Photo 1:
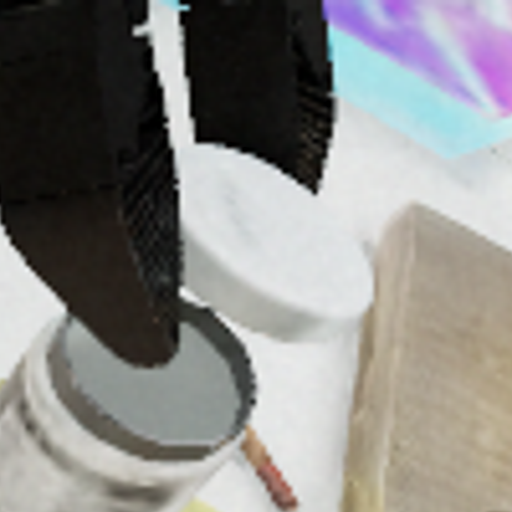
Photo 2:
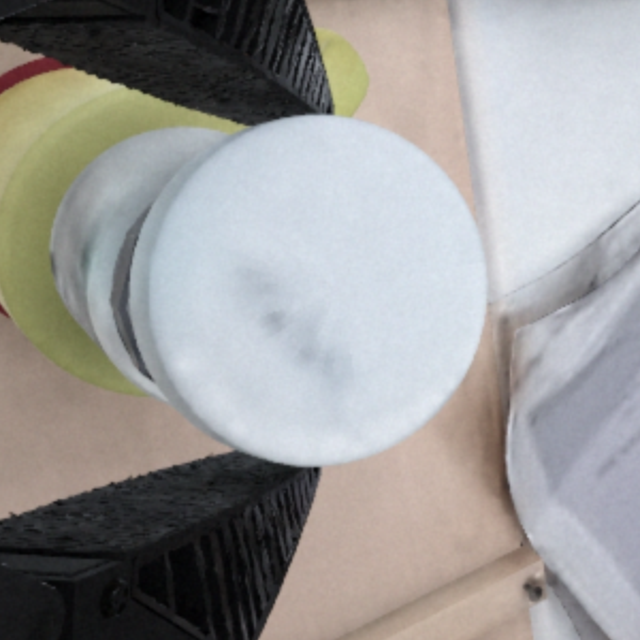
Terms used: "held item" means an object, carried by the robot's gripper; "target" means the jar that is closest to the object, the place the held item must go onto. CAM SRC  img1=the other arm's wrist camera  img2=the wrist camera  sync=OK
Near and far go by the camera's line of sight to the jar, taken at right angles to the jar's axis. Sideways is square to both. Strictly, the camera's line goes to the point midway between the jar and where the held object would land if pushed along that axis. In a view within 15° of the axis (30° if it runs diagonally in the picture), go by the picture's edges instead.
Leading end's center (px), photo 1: (243, 256)
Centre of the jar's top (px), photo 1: (162, 362)
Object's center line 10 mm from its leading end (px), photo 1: (271, 228)
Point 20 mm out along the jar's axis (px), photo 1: (204, 313)
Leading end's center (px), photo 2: (314, 289)
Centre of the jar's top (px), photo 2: (262, 294)
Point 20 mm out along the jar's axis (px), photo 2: (299, 317)
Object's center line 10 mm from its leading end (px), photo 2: (338, 289)
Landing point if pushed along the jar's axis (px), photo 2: (249, 253)
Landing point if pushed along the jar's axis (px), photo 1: (171, 339)
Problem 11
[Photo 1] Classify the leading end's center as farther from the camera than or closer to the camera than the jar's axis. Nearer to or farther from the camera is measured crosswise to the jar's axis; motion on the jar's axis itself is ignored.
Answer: Farther
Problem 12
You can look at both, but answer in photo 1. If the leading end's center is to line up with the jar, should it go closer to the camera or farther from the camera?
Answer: Closer
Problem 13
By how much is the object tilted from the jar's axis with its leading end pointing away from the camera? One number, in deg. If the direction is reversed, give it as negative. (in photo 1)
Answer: -12
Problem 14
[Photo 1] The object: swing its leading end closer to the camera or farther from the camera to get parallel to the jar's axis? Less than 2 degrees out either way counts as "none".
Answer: Farther
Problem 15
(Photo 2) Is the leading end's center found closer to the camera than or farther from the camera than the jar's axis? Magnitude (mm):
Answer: Closer, 7.1 mm
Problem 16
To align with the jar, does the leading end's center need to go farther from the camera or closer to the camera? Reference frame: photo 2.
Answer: Farther
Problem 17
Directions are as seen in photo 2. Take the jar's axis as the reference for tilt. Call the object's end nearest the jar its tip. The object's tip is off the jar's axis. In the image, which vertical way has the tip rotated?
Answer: Down
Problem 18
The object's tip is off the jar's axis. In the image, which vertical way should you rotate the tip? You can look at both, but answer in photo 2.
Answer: Up
